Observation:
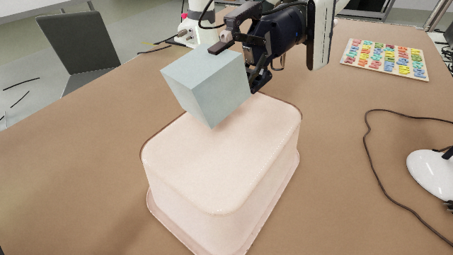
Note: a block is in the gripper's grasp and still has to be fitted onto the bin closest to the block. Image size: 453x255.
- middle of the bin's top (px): x=227, y=129
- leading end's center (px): x=215, y=102
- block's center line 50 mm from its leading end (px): x=205, y=78
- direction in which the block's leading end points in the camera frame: [0.27, 0.64, 0.72]
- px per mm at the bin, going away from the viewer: 0.4

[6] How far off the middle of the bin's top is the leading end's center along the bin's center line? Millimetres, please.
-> Unclear from this far: probably 25 to 62 mm. A closer look would help.
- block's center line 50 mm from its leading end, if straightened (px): x=213, y=76
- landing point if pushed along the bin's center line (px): x=216, y=120

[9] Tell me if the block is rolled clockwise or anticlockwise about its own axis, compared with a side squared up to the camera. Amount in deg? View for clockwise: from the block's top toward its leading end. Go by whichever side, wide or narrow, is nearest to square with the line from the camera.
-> anticlockwise, 25 degrees

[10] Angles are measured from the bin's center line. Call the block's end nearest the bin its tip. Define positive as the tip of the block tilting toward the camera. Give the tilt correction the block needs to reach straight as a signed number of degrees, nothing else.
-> 3

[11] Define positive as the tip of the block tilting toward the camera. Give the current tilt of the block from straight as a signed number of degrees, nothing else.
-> -3

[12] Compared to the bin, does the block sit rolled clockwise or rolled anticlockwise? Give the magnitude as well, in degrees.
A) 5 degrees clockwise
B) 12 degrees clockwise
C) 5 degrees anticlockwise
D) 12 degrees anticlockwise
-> B

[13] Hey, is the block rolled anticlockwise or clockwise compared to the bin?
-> clockwise

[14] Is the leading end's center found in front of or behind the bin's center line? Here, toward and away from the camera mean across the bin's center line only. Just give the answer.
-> behind
